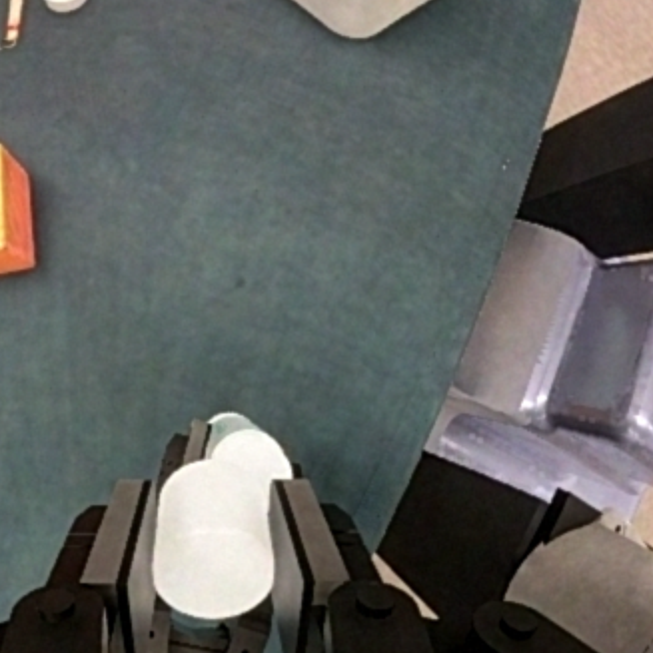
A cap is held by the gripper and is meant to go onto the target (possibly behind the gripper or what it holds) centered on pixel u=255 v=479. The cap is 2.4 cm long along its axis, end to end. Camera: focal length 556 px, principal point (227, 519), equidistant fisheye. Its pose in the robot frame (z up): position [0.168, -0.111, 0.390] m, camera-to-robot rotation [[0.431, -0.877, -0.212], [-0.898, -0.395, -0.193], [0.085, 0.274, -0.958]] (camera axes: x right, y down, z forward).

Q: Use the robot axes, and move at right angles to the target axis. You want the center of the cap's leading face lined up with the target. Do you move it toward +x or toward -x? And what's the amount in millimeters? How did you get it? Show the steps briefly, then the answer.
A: Move to the right ≈ 13.1 mm, along [0.43, -0.90, 0.00]
Move toward the bottom of the picture ≈ -0.2 mm, along [-0.90, -0.43, 0.00]
x: 13.1 × 0.43 + -0.2 × -0.9 = 5.8 mm
Final answer: +x, 5.8 mm
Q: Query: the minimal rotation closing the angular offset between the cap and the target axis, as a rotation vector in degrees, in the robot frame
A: [-7, 20, 0]
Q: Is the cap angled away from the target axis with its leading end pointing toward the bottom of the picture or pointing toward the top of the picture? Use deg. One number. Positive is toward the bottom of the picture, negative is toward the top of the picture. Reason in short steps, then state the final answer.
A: Leading end at (212, 504)
20 mm back along its center line: (213, 564)
If it were straight, that would be at (218, 531)
The difference has a component of 35.4 px toward the bottom of the picture
At about 4.96 px/mm, that's 35.4 / 4.96 = 7.1 mm
Its rear end leans asin(7.1 / 20) = 21° that way, so its leading end points toward the top of the picture
Final answer: -21
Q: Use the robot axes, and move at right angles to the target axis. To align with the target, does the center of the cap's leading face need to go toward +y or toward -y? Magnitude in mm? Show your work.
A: Move to the right ≈ 13.1 mm, along [0.43, -0.90, 0.00]
Move toward the bottom of the picture ≈ -0.2 mm, along [-0.90, -0.43, 0.00]
y: 13.1 × -0.9 + -0.2 × -0.43 = -11.7 mm
Final answer: -y, 11.7 mm
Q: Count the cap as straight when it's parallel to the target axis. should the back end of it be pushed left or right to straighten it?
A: right
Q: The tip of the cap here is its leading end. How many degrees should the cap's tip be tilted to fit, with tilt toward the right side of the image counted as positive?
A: -3°
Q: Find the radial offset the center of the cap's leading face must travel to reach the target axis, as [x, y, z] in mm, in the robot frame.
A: [5.8, -11.8, 0.0]
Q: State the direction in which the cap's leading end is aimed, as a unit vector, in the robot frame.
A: [0.34, 0.11, -0.93]
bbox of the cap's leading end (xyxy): [159, 459, 264, 545]
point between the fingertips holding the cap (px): (213, 539)
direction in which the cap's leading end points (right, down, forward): [-0.03, -0.60, 0.80]
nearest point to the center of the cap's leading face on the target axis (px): (270, 502)
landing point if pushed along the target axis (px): (206, 480)
